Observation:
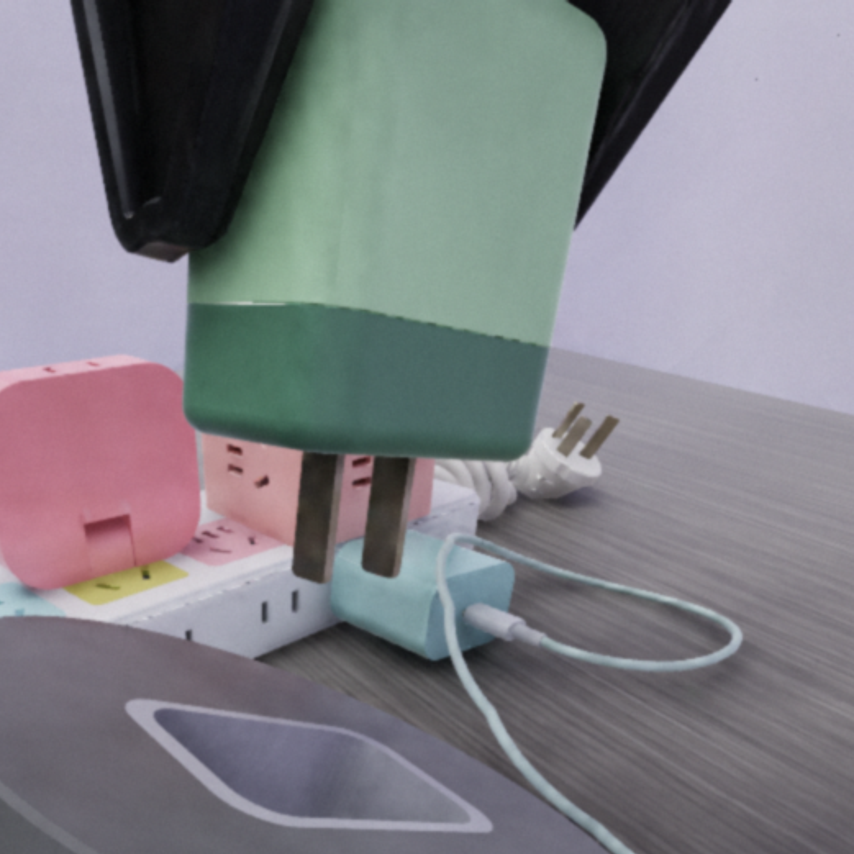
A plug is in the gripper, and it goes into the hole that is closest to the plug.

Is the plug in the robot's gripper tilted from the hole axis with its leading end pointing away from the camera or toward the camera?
Away
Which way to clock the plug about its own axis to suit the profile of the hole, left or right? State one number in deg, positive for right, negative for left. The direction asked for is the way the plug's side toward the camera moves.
-3
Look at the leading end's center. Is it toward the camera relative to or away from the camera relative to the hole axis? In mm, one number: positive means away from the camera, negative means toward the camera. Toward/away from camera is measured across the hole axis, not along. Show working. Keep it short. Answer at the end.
Leading end at [346, 577], hole at [320, 767]
Gap along the axis ≈ 23.4 mm
Pushed straight in, it lands at [280, 735]
Its miss has a component of 13.6 px away from the camera
Scale that way ≈ 2.05 px/mm
Offset = 13.6 / 2.05 = 6.6 mm
So: 6.6
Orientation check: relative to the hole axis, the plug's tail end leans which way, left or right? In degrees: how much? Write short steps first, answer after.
Leading end at [346, 577]
50 mm back along its center line: [401, 114]
If it were straight, that would be at [517, 161]
The difference has a component of 121.1 px left
At about 9.01 px/mm, that's 121.1 / 9.01 = 13.4 mm
Its tail end leans asin(13.4 / 50) = 16° that way, so its leading end points right
So: Left, 16°
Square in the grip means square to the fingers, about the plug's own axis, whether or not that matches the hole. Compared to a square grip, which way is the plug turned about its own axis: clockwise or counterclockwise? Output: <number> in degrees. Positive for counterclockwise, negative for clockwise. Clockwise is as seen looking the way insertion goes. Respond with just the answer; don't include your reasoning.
1
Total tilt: 17°
